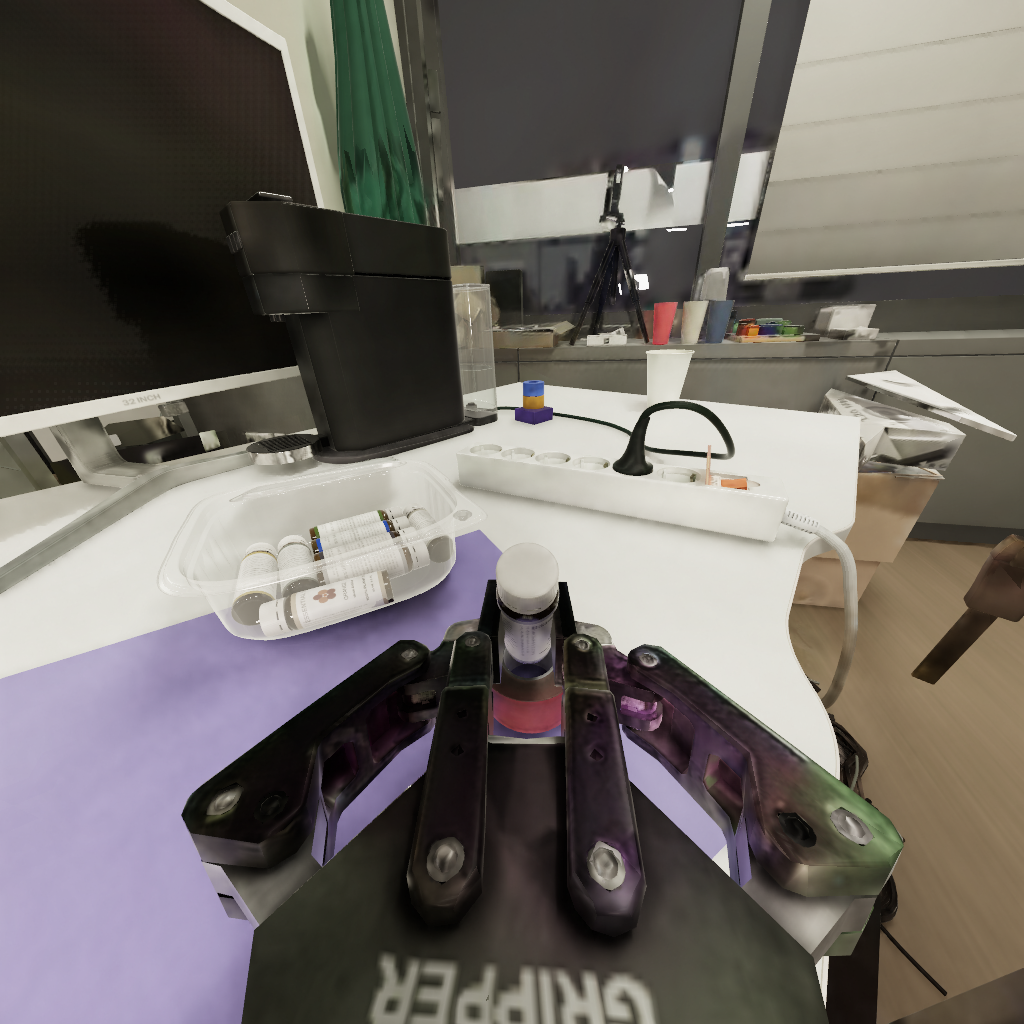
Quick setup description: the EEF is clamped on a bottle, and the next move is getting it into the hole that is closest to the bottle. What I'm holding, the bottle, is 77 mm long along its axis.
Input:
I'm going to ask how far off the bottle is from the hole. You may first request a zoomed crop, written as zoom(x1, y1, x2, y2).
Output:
zoom(360, 440, 640, 720)
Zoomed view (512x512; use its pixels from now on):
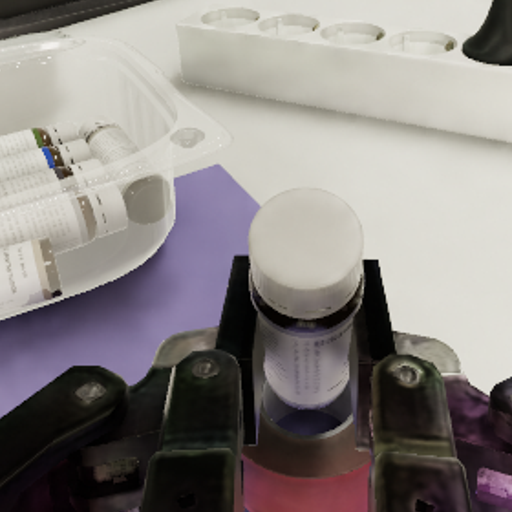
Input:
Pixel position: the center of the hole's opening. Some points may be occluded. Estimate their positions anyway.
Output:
(310, 392)
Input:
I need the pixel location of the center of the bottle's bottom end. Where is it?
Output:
(307, 366)
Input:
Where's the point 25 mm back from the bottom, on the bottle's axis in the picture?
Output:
(307, 334)
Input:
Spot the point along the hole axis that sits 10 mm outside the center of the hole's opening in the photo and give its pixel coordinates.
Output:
(309, 366)
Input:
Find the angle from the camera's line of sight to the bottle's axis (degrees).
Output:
17
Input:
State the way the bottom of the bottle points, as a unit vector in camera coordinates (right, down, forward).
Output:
[0.04, 0.60, 0.80]
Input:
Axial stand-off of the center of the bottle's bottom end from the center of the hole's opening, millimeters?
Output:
8.1 mm
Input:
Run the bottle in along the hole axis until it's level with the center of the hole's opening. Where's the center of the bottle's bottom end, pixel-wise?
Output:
(307, 387)
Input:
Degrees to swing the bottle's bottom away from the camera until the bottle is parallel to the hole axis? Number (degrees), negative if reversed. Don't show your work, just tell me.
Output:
-25
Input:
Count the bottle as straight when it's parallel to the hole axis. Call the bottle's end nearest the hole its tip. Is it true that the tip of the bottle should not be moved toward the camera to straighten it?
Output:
No
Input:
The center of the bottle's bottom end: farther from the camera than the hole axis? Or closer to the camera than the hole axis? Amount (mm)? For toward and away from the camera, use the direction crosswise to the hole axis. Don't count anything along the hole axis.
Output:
1.7 mm farther
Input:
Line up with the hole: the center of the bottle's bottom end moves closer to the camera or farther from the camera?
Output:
closer
